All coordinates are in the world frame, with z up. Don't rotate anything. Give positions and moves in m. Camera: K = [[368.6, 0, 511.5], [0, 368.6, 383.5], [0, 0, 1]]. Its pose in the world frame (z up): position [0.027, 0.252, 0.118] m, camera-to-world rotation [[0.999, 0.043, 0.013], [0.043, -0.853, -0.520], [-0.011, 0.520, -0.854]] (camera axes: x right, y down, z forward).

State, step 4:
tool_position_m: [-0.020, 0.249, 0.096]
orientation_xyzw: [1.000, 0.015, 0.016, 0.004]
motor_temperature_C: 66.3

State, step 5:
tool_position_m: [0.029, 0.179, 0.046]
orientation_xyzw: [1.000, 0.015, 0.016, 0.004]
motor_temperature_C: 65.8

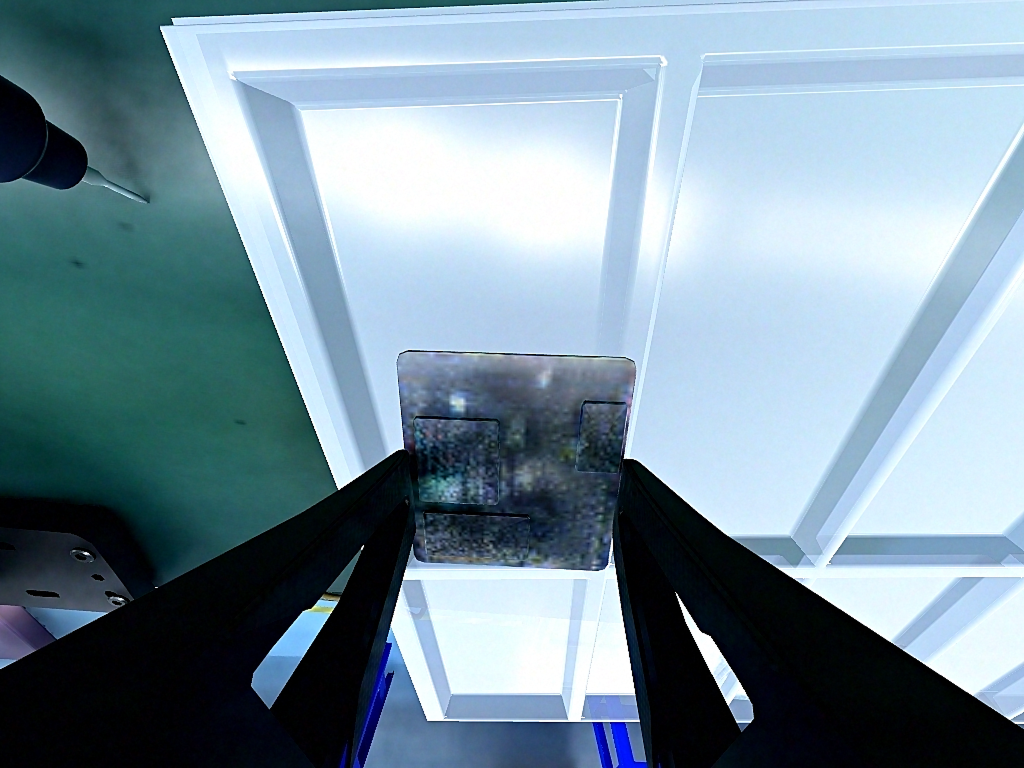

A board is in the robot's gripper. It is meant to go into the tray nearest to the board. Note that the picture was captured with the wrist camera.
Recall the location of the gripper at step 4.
[-0.020, 0.249, 0.096]

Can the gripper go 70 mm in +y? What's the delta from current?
[0.000, 0.070, 0.000]

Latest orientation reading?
[1.000, 0.015, 0.016, 0.004]
